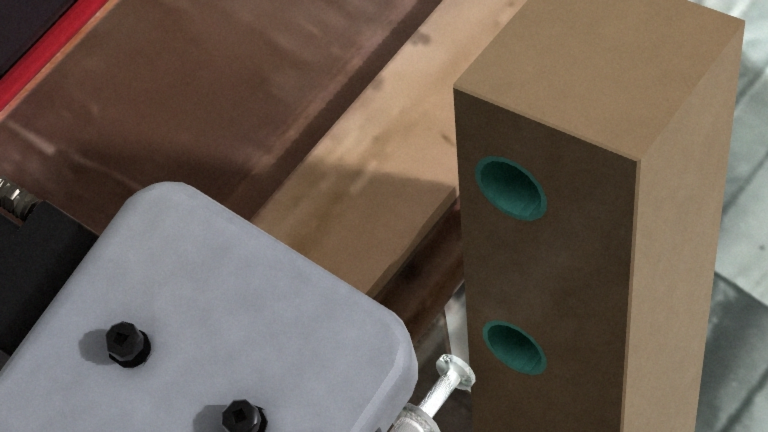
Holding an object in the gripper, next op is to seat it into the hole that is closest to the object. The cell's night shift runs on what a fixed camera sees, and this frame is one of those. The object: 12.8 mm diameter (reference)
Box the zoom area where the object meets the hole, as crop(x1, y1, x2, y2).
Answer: crop(390, 222, 600, 432)
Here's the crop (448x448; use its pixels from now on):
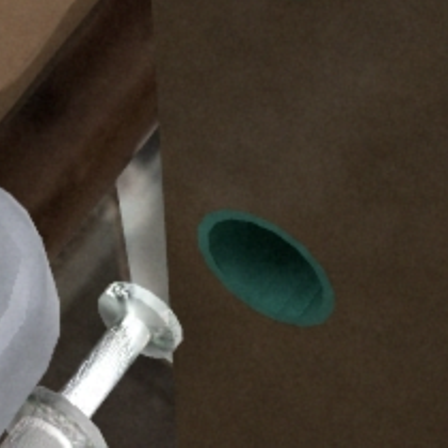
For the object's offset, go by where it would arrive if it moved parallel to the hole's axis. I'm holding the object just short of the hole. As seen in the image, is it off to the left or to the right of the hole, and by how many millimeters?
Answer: To the left, 7.5 mm
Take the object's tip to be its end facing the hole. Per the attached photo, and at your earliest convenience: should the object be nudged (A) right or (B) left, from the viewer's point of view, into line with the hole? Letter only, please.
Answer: A
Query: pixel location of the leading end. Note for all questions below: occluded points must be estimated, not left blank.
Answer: (143, 315)
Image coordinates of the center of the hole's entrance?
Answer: (265, 268)
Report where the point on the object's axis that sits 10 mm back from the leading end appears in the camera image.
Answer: (94, 379)
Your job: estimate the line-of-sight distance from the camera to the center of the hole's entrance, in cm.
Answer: 37.5 cm
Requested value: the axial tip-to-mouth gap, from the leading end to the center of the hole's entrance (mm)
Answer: 12.7
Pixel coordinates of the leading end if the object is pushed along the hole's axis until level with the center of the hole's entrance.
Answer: (205, 235)
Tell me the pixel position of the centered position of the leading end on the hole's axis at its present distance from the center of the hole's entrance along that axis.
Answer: (204, 349)
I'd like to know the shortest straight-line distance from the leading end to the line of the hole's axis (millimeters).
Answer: 7.8
